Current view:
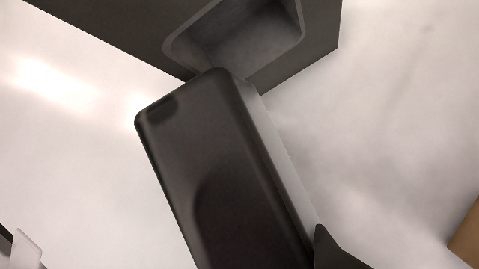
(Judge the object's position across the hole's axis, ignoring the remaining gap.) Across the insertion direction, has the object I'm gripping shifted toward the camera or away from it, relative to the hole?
It has shifted away from the camera.

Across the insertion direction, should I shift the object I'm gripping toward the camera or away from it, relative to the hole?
I should shift it toward the camera.

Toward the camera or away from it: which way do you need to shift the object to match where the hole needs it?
Toward

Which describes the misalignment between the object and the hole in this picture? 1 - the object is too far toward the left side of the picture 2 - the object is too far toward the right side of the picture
1

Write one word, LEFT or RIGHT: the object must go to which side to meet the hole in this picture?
RIGHT

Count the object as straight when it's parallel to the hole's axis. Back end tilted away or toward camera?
away

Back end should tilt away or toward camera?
toward

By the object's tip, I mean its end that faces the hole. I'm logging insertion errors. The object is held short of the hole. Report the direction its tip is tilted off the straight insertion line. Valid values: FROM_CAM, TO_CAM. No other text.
TO_CAM
